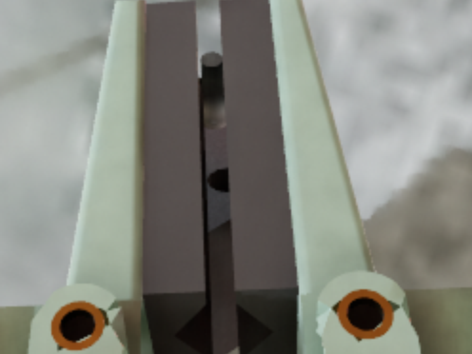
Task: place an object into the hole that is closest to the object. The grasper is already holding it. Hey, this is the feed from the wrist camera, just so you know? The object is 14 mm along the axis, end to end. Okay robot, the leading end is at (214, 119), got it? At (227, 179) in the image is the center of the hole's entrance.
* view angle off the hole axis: 54°
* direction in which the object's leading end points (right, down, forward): [0.08, 0.74, 0.67]
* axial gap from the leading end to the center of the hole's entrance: 11 mm
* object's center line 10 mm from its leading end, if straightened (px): (212, 67)
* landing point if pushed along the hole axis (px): (217, 172)
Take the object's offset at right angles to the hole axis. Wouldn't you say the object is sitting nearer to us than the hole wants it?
No
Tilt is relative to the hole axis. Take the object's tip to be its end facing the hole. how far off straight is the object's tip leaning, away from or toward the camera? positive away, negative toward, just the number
+13°
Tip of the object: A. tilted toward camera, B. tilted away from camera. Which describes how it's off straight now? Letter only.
B
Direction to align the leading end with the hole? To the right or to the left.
right
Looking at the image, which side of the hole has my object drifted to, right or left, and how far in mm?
Left, 2 mm
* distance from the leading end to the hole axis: 3 mm
